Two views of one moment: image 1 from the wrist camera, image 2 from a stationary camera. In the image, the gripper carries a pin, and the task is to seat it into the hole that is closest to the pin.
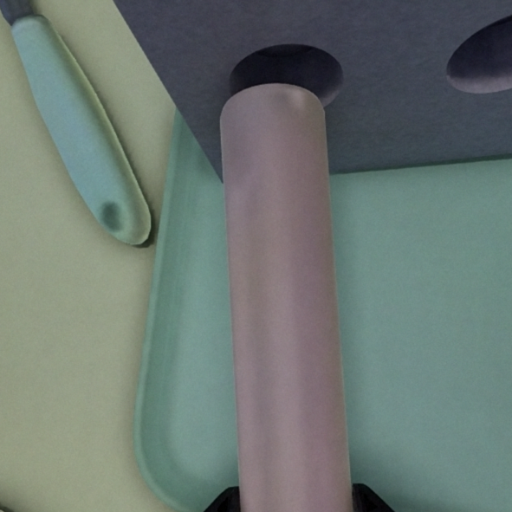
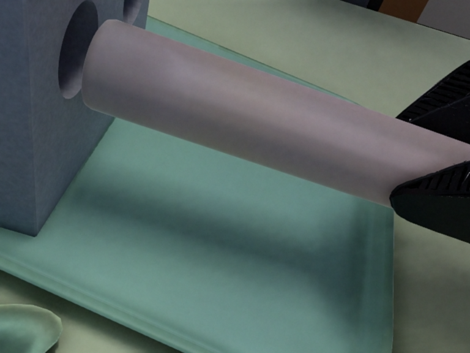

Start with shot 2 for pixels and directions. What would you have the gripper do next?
Move the pin 2.0 mm up in the image and 4.0 mm farther from the camera. Then slide it straight in.
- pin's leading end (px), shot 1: [271, 111]
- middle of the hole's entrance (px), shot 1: [286, 85]
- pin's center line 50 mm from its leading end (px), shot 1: [282, 281]
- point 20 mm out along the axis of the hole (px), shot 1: [289, 151]
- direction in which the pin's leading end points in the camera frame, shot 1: [-0.06, -1.00, 0.08]
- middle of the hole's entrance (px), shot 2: [79, 50]
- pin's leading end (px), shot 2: [96, 62]
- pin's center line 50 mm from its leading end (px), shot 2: [237, 110]
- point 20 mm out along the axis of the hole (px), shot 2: [136, 69]
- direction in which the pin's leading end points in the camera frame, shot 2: [-0.95, -0.31, -0.09]
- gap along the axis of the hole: 7.5 mm
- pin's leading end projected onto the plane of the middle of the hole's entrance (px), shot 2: [74, 55]
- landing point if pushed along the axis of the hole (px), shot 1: [270, 86]
